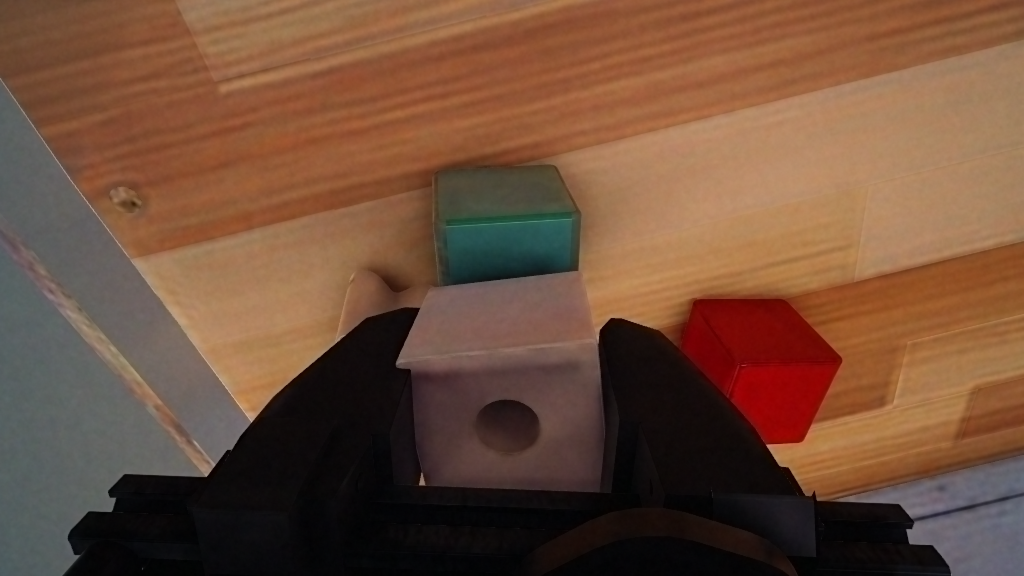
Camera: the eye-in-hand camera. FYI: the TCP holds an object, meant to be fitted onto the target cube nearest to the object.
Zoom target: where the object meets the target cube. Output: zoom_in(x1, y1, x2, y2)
zoom_in(230, 130, 600, 500)
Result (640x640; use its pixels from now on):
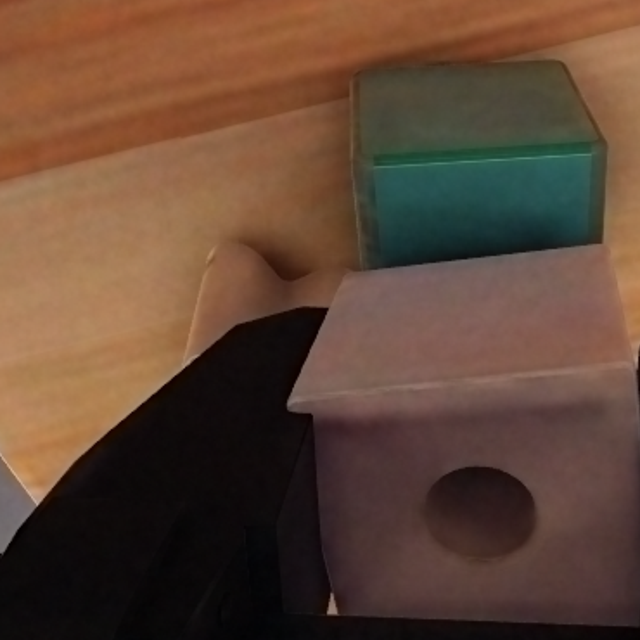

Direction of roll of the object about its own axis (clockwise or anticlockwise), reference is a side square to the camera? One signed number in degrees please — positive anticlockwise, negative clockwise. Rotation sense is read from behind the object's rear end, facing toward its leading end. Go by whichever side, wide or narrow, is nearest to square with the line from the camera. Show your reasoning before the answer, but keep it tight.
Across its leading end, its midline runs from (364, 382) to (620, 356)
Square to the camera, that would run from (362, 360) to (620, 378)
So it's rolled about 11° anticlockwise
Answer: 11

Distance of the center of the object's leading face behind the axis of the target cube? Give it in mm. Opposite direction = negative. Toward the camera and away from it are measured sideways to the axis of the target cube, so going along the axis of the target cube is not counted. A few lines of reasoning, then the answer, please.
Leading end at (491, 369), target cube at (485, 263)
Gap along the axis ≈ 8.5 mm
Pushed straight on, it lands at (482, 327)
Its miss has a component of 61.5 px away from the viewer
Scale that way ≈ 6.77 px/mm
Offset = 61.5 / 6.77 = 9.1 mm
Answer: 9.1

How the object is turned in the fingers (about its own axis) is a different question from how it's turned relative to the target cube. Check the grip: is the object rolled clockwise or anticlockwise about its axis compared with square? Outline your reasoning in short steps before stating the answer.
Across its leading end, its midline runs from (364, 382) to (620, 356)
Square in the fingers, that would run from (362, 365) to (620, 373)
So it's rolled about 9° anticlockwise
Answer: anticlockwise

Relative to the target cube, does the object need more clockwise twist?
Yes.

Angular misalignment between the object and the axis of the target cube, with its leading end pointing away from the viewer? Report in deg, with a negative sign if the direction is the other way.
11

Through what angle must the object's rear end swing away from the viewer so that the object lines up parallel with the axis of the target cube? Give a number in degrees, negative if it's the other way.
11
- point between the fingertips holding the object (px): (492, 399)
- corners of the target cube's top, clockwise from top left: (352, 160), (611, 143), (598, 352), (372, 371)
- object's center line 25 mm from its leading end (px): (482, 499)
